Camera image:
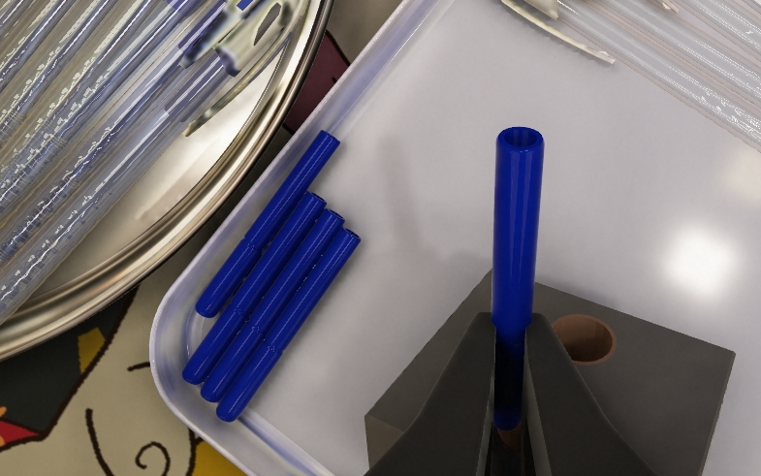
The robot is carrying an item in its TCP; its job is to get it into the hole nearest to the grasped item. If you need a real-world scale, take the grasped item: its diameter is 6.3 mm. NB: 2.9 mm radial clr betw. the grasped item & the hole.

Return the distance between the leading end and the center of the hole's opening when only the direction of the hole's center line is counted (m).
0.0006 m

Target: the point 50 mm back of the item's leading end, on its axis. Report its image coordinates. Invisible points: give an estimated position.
(518, 177)

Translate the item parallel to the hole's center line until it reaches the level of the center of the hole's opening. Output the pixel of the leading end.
(506, 422)

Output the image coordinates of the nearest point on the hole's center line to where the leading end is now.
(532, 421)

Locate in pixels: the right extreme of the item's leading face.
(523, 420)

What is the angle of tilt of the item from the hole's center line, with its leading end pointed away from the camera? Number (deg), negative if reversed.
4

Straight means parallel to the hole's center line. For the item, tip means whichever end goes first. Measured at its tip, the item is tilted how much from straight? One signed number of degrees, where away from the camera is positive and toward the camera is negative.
+4°

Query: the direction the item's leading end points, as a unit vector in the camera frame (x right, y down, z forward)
[-0.04, 0.85, 0.53]

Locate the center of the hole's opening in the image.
(532, 423)

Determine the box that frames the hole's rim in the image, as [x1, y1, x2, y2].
[496, 395, 568, 454]

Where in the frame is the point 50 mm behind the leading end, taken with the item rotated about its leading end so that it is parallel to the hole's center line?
(518, 163)

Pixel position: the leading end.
(506, 419)

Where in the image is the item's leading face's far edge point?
(507, 404)

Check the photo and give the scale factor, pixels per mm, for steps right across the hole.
5.9
